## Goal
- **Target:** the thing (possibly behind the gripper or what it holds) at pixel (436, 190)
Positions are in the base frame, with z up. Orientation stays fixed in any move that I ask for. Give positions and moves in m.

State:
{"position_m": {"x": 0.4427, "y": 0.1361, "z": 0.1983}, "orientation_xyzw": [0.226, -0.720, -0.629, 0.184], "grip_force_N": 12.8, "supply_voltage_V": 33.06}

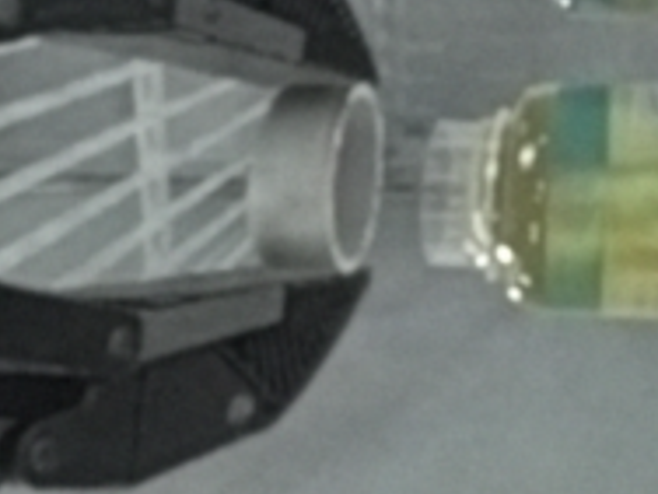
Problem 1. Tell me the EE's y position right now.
0.1361 m
